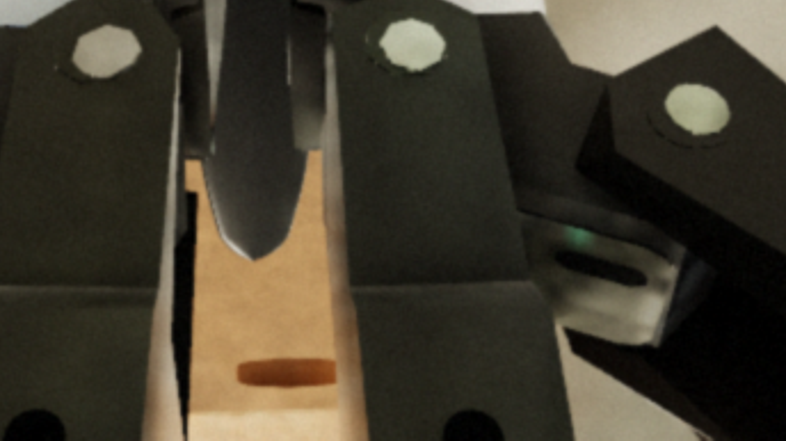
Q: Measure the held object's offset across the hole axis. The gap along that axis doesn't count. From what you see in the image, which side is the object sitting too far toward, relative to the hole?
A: The left
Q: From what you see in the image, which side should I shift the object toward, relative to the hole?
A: The right
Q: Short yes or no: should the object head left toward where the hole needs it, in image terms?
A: No
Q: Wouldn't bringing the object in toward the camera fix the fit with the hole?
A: No
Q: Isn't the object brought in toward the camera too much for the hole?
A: Yes
